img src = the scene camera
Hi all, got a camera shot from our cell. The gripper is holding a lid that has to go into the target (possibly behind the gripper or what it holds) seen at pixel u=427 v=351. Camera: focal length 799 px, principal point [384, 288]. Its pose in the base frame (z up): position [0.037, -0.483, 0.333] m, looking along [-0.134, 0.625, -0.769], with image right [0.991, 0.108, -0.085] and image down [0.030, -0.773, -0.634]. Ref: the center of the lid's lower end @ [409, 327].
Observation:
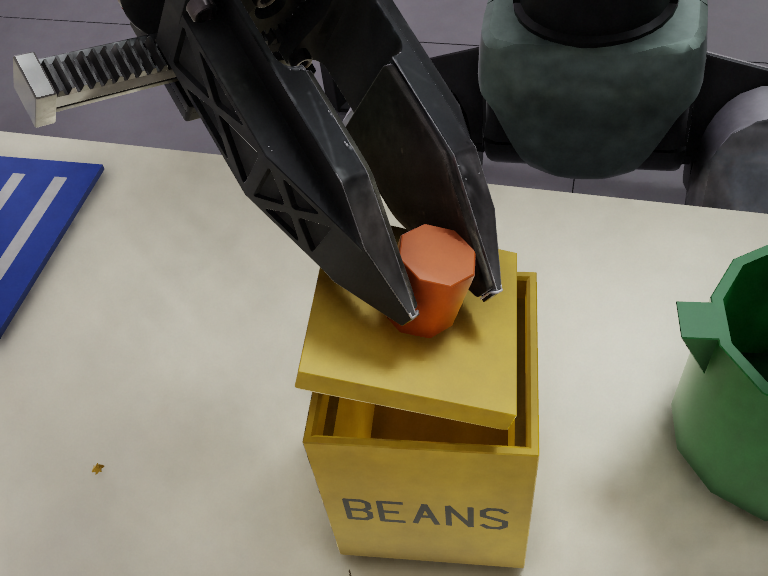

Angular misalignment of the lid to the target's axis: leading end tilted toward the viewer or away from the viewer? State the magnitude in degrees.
2° away
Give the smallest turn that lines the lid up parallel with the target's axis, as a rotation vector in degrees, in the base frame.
[1, -16, 0]
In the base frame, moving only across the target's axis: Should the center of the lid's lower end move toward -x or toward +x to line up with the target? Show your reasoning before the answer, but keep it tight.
Move to the right ≈ 3.5 mm, along [0.99, 0.15, 0.00]
Move away from the viewer ≈ 0.1 mm, along [-0.15, 0.99, 0.00]
x: 3.5 × 0.99 + 0.1 × -0.15 = 3.4 mm
=> +x
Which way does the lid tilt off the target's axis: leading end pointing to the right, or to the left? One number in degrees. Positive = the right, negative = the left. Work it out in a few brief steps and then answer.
Leading end at [409, 327]
20 mm back along its center line: [430, 272]
If it were straight, that would be at [404, 270]
The difference has a component of 26.5 px to the right
At about 4.78 px/mm, that's 26.5 / 4.78 = 5.5 mm
Its top leans asin(5.5 / 20) = 16° that way, so its leading end points to the left
=> -16
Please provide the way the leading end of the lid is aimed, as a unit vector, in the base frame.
[-0.28, -0.02, -0.96]
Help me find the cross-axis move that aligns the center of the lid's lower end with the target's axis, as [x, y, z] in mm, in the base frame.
[3.5, 0.7, 0.0]
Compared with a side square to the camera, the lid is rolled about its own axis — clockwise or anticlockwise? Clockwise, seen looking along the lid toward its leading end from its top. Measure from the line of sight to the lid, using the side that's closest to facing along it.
Anticlockwise
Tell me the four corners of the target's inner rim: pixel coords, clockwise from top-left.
[342, 272], [528, 277], [529, 447], [312, 435]
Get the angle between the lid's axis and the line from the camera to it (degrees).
38
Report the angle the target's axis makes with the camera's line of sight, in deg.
35
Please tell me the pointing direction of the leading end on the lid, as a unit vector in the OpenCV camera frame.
[-0.20, 0.61, 0.76]
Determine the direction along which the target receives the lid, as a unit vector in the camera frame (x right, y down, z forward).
[0.09, 0.63, 0.77]
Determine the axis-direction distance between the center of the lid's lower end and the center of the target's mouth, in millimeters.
10.3
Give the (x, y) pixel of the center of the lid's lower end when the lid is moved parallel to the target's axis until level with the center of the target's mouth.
[412, 353]
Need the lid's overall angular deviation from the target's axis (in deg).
16
